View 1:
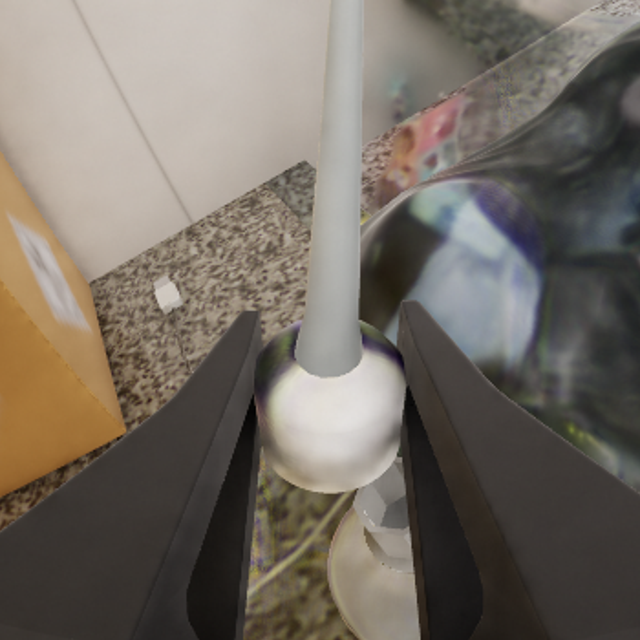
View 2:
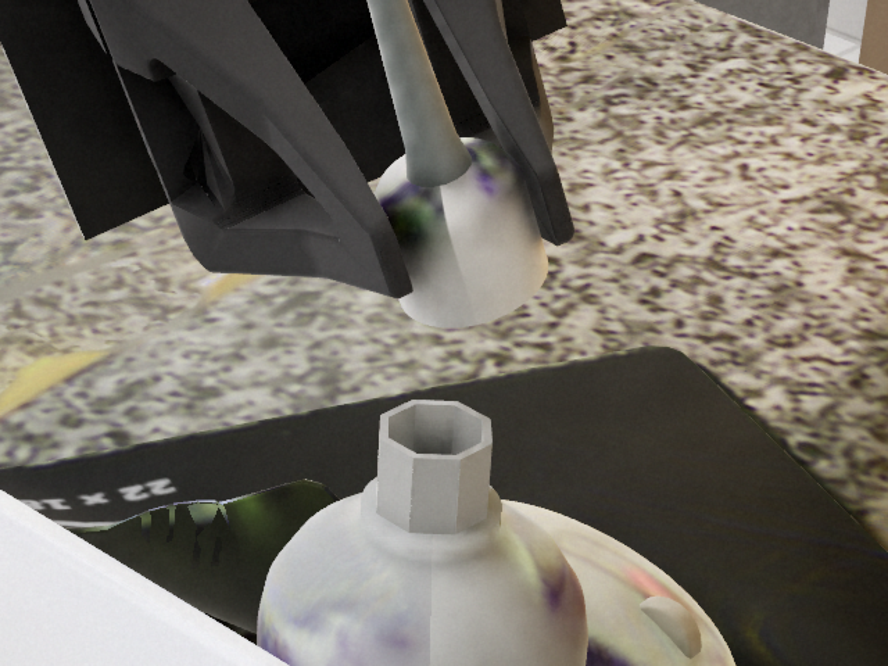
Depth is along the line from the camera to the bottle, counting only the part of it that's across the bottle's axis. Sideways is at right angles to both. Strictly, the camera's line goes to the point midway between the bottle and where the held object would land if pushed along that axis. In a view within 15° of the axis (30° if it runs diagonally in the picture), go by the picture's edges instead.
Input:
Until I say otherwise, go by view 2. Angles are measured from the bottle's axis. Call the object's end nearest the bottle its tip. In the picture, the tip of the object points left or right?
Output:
right

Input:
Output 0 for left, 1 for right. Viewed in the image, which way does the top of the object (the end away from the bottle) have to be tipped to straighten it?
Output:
1

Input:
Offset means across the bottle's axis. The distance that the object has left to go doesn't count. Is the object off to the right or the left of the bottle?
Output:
It's off to the right.

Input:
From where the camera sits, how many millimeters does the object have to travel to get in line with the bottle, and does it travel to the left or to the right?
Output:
5 mm, to the left

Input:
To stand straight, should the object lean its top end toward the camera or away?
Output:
away

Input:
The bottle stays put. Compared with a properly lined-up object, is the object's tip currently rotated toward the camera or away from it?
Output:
The tip is rotated 8° away from the camera.

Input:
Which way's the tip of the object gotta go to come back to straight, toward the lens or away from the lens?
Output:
Toward

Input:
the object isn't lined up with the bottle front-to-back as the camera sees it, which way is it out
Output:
back, away from the camera

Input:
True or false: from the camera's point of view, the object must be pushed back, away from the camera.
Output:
False
